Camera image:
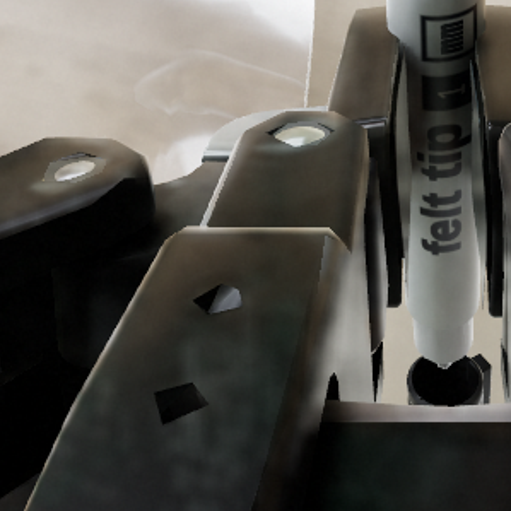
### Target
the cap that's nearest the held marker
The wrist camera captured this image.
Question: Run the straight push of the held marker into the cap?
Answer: No. Swing the held marker's tail end 7° to the far side, pivoting on its leading end. Then slide it straight in.
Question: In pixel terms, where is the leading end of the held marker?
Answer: [443, 364]
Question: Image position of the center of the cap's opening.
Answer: [445, 378]
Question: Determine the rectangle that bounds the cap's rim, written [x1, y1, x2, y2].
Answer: [411, 350, 479, 406]
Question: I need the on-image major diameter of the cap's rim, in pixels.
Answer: 68 px
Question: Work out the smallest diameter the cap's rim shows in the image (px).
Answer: 56 px
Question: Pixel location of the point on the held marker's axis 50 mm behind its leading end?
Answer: [439, 140]
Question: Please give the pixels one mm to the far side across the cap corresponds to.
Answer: 5.1
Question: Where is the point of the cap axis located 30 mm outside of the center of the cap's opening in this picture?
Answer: [444, 238]
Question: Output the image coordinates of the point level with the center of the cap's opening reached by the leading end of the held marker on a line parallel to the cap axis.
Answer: [444, 378]
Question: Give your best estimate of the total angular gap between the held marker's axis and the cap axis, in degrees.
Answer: 7°
